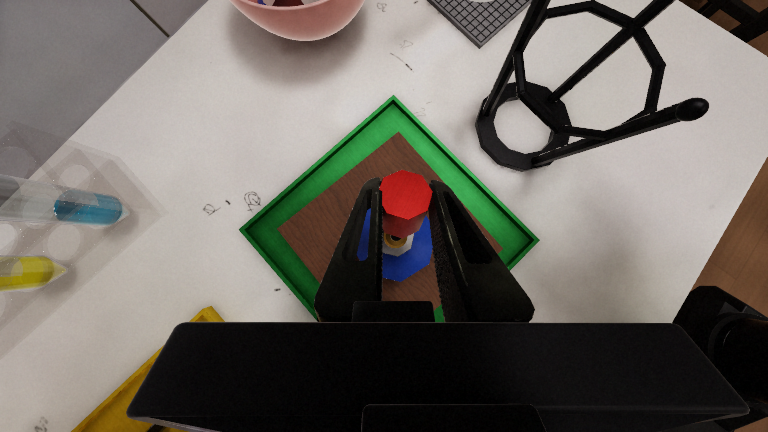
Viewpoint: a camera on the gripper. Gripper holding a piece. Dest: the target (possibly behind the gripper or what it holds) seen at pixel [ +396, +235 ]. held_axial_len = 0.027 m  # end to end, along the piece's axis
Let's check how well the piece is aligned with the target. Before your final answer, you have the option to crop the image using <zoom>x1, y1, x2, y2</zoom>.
<zoom>350, 170, 450, 270</zoom>
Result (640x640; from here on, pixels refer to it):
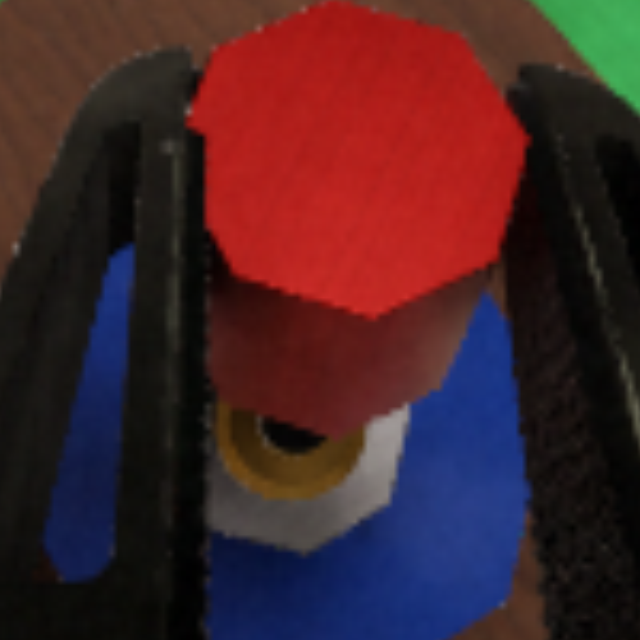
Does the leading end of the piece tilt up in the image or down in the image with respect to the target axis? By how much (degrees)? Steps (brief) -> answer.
Leading end at (320, 297)
20 mm back along its center line: (342, 193)
If it were straight, that would be at (338, 263)
The difference has a component of 71.1 px up in the image
At about 13.24 px/mm, that's 71.1 / 13.24 = 5.4 mm
Its tail end leans asin(5.4 / 20) = 16° that way, so its leading end points down in the image
So: down, 16°
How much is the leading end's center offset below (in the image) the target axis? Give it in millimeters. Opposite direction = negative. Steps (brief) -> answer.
Leading end at (320, 297), target at (296, 418)
Gap along the axis ≈ 19.2 mm
Pushed straight on, it lands at (308, 321)
Its miss has a component of 97.2 px up in the image
Scale that way ≈ 10.18 px/mm
Offset = 97.2 / 10.18 = 9.5 mm
So: -9.5
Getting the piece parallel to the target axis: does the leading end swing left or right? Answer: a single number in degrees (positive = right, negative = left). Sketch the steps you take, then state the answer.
Leading end at (320, 297)
20 mm back along its center line: (342, 193)
If it were straight, that would be at (338, 263)
The difference has a component of 5.5 px right
At about 13.42 px/mm, that's 5.5 / 13.42 = 0.4 mm
Its tail end leans asin(0.4 / 20) = 1° that way, so its leading end points left
So: 1
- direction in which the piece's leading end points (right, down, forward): [-0.02, 0.39, 0.92]
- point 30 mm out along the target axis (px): (315, 399)
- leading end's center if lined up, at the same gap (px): (307, 407)
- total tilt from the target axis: 16°
